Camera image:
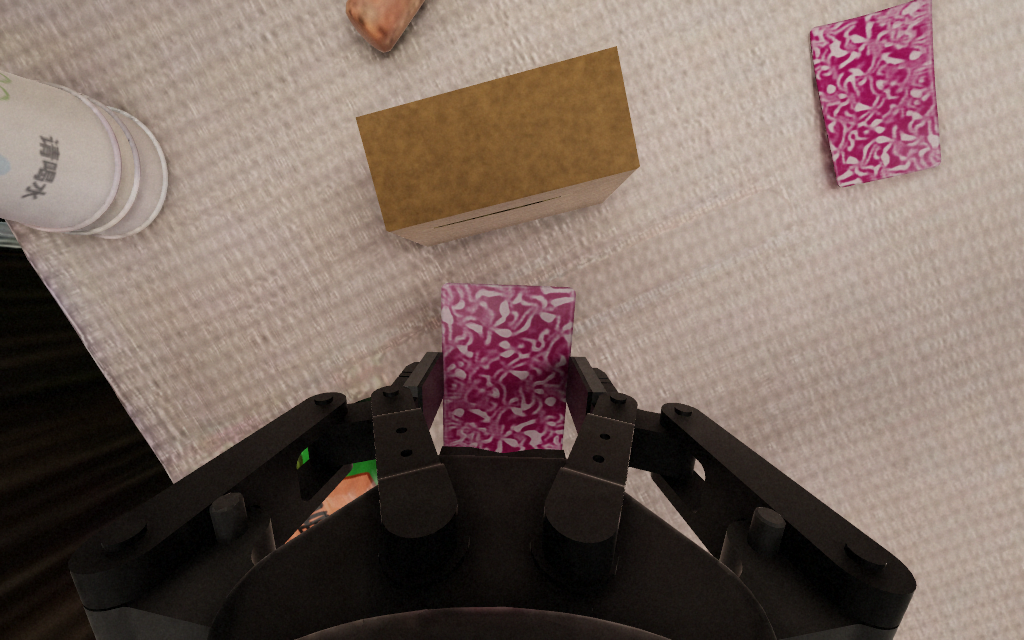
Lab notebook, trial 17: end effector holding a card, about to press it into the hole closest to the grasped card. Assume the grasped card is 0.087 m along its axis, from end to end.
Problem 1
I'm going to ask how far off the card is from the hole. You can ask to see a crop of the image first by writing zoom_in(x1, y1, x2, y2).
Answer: zoom_in(300, 140, 720, 560)
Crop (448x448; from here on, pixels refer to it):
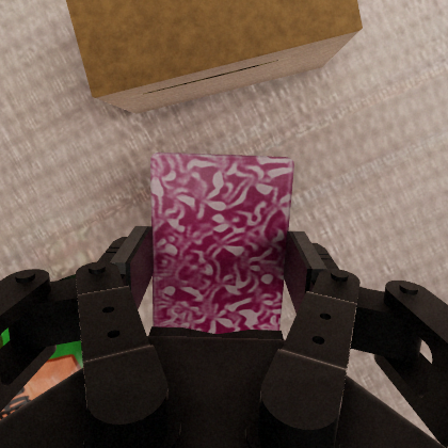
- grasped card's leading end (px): (222, 154)
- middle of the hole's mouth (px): (210, 77)
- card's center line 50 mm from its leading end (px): (218, 269)
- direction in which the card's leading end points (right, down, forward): [0.04, -0.96, -0.26]
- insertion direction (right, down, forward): [-0.23, -0.97, -0.10]
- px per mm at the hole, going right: 2.4
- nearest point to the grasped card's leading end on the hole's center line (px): (228, 153)
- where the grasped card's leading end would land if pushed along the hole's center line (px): (202, 72)
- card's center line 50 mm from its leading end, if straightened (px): (251, 274)
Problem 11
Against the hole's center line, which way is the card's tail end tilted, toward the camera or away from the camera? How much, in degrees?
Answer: away, 10 degrees
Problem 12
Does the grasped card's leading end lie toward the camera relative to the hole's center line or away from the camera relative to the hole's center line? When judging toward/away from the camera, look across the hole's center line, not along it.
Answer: toward
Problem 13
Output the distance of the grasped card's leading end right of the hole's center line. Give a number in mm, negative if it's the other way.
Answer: -2
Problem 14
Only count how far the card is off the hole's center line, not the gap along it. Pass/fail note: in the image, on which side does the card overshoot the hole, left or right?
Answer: Left
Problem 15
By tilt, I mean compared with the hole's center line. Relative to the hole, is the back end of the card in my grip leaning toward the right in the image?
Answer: No
